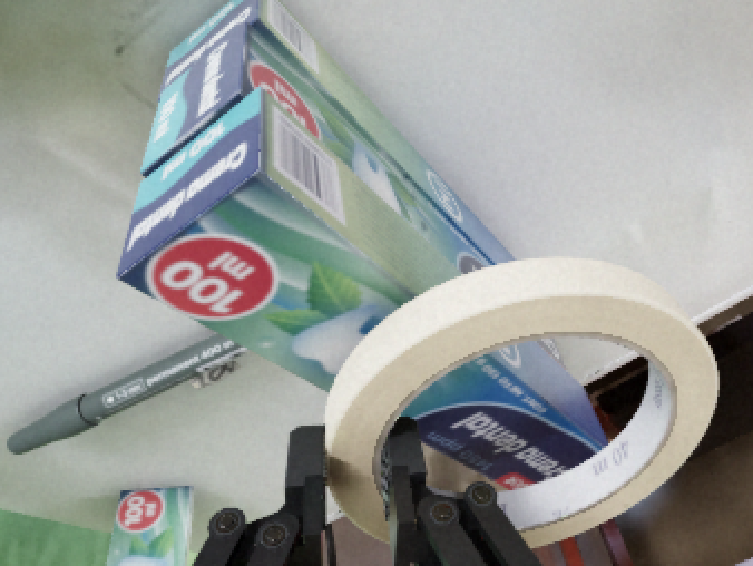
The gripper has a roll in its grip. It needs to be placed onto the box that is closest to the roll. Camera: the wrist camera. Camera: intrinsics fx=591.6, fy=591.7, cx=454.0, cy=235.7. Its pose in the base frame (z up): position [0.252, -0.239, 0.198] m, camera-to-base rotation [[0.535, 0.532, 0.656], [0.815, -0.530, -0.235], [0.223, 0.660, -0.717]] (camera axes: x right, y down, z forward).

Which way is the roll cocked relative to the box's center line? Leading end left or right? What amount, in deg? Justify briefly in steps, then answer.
Leading end at (516, 408)
10 mm back along its center line: (526, 438)
If it were straight, that would be at (527, 441)
The difference has a component of 0.4 px left
At about 3.74 px/mm, that's 0.4 / 3.74 = 0.1 mm
Its tail end leans asin(0.1 / 10) = 1° that way, so its leading end points right
=> right, 1°
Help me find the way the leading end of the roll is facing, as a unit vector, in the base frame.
[0.14, -0.05, -0.99]
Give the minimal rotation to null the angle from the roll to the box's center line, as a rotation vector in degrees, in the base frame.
[3, 8, 0]
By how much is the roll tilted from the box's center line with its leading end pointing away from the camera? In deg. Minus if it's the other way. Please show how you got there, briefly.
If it were straight, the roll would be seen about 61° from end-on
It's seen about 53° from end-on
Its tail end leans 61 - 53 = 8° closer to the camera, so its leading end points farther from the camera
=> 8
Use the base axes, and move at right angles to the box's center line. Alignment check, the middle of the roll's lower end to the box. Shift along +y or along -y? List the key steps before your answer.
Move right ≈ -18.8 mm, along [0.39, 0.92, 0.00]
Move farther from the camera ≈ 0.5 mm, along [0.92, -0.39, 0.00]
y: -18.8 × 0.92 + 0.5 × -0.39 = -17.5 mm
=> -y
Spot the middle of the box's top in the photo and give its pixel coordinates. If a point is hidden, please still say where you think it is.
(444, 397)
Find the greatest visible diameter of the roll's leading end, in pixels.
381 px
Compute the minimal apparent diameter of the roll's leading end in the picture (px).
244 px
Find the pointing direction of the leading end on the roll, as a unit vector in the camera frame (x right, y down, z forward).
[-0.18, -0.55, 0.81]
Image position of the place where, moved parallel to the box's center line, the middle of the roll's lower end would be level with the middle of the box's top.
(505, 377)
